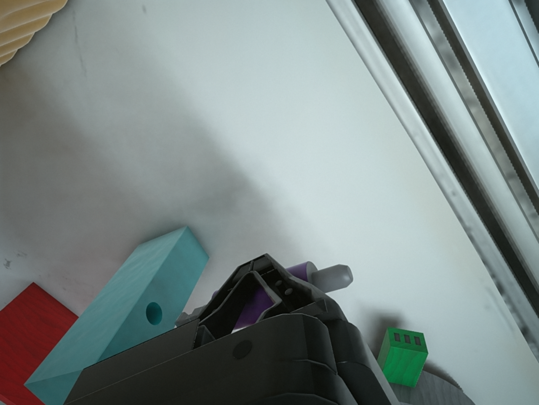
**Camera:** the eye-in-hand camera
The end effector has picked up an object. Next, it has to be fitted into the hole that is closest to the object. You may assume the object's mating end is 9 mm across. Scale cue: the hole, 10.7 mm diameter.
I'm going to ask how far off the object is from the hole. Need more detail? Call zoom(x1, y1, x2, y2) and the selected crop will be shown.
zoom(120, 300, 220, 400)
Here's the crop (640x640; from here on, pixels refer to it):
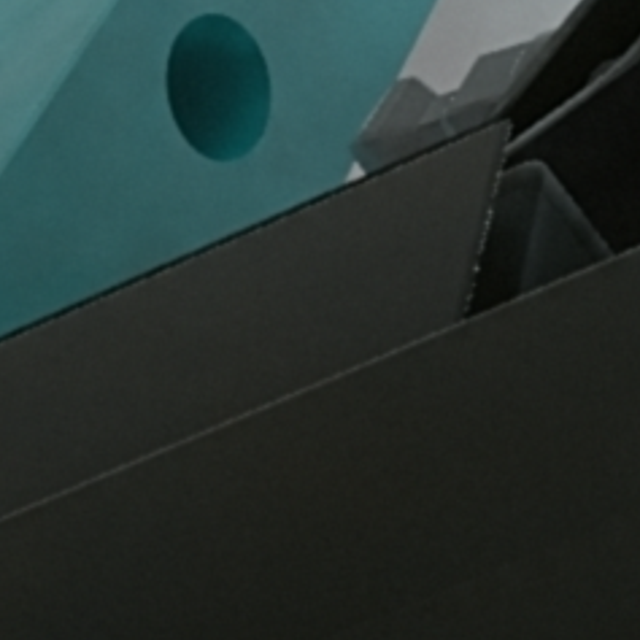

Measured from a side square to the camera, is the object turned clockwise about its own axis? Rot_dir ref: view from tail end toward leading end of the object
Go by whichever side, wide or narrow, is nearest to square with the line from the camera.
No

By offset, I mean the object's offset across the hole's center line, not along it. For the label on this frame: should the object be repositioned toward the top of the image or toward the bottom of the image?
Top

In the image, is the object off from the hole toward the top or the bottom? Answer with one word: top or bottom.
bottom
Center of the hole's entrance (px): (219, 86)
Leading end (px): (367, 152)
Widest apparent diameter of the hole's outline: 150 px
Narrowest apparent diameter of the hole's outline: 104 px
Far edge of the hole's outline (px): (269, 73)
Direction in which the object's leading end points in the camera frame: [-0.87, 0.34, 0.35]
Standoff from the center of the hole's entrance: 11.1 mm
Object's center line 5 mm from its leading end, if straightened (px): (423, 136)
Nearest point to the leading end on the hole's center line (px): (338, 50)
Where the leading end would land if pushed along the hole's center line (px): (247, 186)
